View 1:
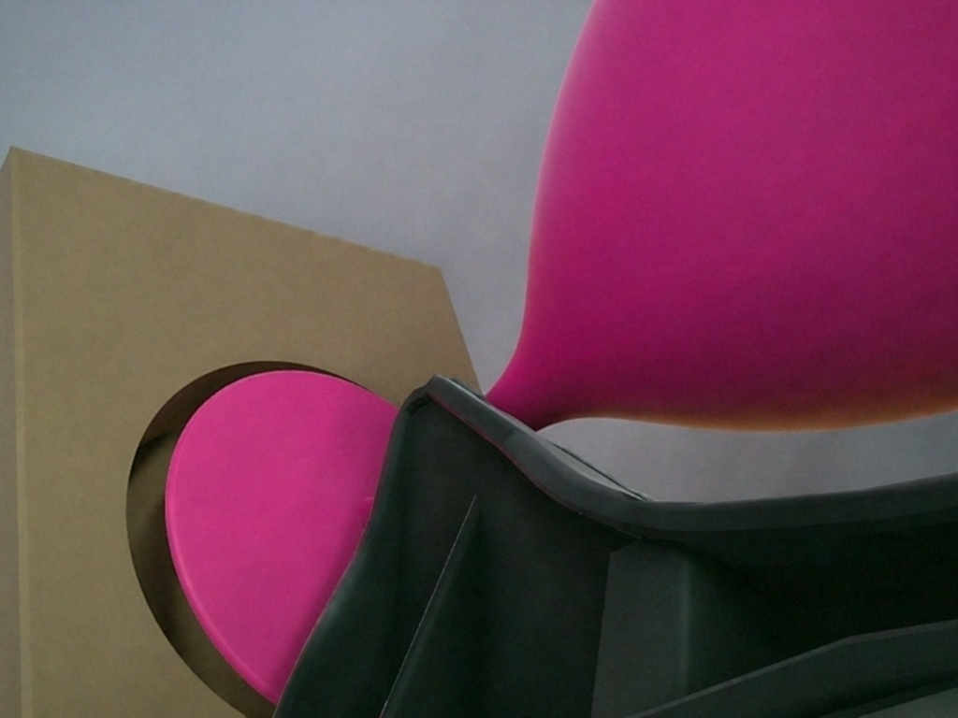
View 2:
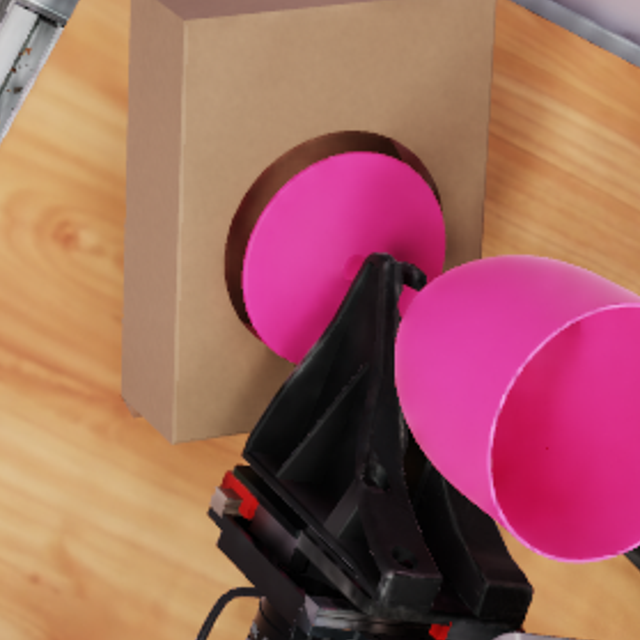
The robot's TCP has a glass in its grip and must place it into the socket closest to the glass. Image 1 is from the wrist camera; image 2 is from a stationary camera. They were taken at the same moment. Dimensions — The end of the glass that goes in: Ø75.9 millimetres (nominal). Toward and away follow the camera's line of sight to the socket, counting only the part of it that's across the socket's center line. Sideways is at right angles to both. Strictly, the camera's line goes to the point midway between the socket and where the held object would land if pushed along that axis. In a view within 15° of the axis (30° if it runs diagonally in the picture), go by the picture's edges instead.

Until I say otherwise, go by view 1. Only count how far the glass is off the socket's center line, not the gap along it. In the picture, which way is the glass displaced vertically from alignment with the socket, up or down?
Down
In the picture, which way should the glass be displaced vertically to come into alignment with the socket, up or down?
Up
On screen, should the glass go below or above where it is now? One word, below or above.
above
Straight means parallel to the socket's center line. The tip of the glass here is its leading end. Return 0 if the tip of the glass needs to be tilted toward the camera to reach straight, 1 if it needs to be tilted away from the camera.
1
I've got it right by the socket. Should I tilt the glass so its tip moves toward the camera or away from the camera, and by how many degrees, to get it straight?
Tip away from the camera, 3.4°
